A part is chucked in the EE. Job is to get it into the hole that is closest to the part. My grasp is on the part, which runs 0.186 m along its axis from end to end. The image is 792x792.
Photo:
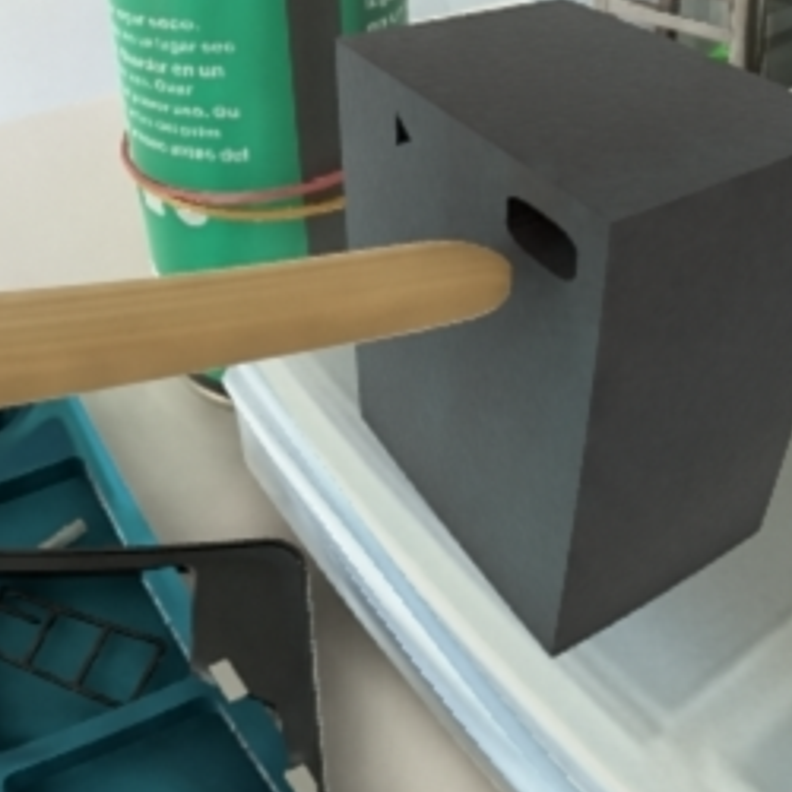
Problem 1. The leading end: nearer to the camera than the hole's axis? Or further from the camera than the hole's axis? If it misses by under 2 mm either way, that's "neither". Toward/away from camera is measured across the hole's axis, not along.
Further
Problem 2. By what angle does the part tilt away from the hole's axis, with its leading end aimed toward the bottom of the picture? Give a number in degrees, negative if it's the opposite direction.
+7
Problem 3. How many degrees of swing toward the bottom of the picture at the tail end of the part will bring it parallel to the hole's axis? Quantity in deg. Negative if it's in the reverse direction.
+7
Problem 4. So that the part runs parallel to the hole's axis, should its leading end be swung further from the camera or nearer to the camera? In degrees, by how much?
4° nearer
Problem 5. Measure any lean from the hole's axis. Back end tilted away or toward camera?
toward
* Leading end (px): (502, 268)
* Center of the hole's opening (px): (539, 237)
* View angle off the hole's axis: 59°
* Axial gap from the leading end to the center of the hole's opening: 3 mm
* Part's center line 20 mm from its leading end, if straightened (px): (305, 333)
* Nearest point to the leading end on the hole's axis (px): (511, 247)
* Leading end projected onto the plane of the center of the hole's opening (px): (530, 259)
